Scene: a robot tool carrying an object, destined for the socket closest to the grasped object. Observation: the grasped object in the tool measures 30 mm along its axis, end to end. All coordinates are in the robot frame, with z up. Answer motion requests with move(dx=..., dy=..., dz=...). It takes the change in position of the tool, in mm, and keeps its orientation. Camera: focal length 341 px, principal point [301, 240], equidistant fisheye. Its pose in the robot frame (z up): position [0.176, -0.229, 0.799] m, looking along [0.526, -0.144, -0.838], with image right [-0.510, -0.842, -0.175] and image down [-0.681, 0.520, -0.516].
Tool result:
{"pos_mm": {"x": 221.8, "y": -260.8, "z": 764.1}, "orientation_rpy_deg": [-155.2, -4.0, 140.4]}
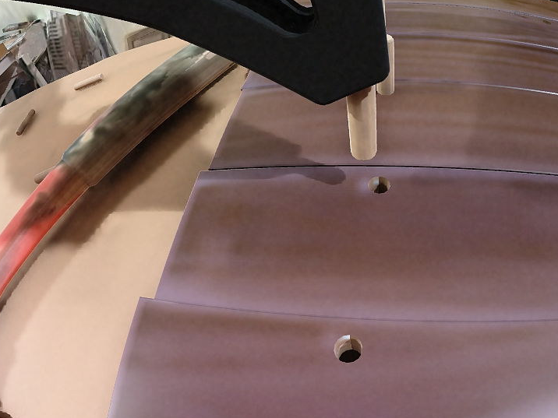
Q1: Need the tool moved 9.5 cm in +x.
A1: move(dx=95.0, dy=0.0, dz=0.0)

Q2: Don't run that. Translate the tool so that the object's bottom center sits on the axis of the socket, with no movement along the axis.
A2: move(dx=-2.2, dy=-2.6, dz=0.0)

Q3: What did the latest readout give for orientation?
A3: [-155.2, -4.0, 140.4]
